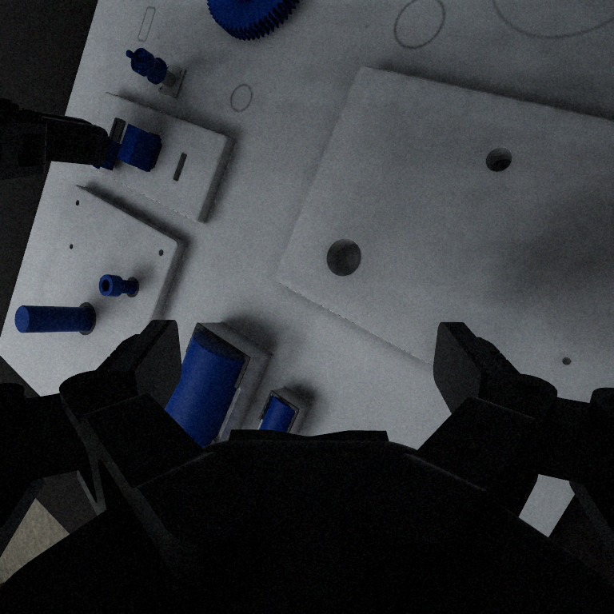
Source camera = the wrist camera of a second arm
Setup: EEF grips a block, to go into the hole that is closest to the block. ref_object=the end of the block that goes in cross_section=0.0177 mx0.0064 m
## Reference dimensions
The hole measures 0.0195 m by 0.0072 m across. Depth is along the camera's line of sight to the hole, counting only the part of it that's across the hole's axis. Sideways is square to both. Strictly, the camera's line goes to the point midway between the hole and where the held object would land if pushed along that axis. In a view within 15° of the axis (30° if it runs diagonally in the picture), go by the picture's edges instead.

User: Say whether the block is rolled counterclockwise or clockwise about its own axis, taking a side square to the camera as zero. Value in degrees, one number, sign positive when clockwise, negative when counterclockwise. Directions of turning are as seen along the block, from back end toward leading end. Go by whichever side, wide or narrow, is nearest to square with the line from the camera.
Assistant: 5

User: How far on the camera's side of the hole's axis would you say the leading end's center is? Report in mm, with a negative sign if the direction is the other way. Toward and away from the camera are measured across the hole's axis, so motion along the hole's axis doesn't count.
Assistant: 8.0

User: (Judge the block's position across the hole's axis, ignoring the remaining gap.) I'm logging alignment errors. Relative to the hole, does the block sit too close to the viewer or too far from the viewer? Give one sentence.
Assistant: It sits too close to the viewer.
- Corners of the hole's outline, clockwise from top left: (116, 120), (123, 123), (113, 153), (107, 149)
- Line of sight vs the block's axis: 57 deg
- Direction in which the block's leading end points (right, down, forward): [0.51, 0.03, 0.86]
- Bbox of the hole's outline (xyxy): [107, 120, 123, 153]

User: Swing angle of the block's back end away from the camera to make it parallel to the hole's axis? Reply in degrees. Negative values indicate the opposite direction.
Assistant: -1
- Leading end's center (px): (114, 156)
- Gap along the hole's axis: 2.5 mm
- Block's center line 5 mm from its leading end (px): (107, 153)
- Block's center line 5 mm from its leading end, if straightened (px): (107, 153)
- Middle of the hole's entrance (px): (115, 136)
